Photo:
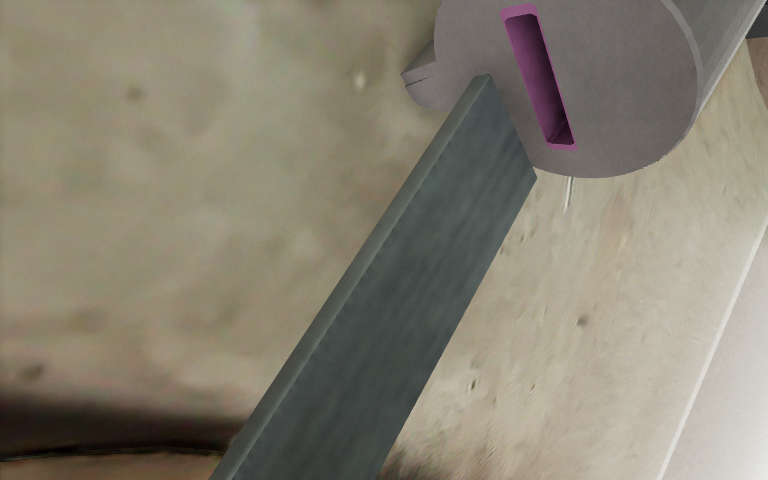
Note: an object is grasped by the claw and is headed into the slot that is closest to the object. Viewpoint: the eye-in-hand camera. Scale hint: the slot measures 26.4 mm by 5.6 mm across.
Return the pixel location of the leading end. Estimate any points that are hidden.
[509, 130]

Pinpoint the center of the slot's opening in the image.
[542, 87]

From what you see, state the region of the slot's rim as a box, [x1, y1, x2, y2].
[503, 12, 575, 145]

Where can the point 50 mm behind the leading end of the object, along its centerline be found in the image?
[349, 400]

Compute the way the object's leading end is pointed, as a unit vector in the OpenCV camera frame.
[0.52, -0.81, 0.28]

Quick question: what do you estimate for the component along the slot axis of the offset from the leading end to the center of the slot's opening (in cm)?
0.95 cm

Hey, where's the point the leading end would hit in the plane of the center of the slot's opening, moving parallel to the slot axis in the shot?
[537, 92]

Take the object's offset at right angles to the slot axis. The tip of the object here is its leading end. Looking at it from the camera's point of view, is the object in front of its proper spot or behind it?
behind

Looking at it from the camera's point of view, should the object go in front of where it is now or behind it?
front

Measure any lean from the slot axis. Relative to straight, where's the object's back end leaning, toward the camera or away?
It's leaning toward the camera.

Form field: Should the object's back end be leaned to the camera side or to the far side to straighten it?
The back end should be leaned 2° to the far side.

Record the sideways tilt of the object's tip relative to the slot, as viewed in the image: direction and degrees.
Left, 5°

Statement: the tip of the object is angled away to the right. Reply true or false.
false

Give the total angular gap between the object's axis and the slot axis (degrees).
6°
